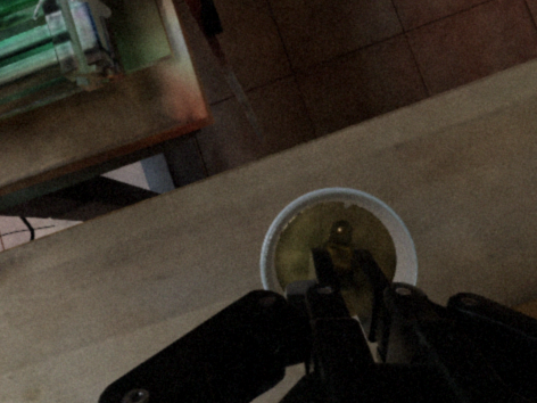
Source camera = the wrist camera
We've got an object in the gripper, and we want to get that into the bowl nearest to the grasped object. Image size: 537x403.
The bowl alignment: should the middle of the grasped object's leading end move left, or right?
Right
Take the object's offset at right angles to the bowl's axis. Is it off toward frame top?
Yes
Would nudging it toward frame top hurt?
Yes
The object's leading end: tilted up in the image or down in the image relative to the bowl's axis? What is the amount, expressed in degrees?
12° up
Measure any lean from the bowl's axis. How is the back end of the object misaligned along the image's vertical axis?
Tilted down
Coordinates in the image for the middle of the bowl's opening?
(339, 267)
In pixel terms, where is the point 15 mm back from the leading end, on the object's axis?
(336, 269)
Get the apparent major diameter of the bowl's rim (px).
151
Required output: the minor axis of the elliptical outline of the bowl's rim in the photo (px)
147
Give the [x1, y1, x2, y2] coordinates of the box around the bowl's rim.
[266, 194, 415, 342]
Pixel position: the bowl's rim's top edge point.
(338, 192)
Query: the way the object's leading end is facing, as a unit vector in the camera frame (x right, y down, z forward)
[0.08, -0.15, 0.99]
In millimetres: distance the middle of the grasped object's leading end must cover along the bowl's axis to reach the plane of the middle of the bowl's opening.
Hard to tell when looking along the axis: probably 21 to 44 mm. A side view would help.
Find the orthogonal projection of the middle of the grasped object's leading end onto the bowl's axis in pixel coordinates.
(342, 271)
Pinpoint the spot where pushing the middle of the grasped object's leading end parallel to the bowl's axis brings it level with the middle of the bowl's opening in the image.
(332, 258)
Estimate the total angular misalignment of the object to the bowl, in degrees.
12
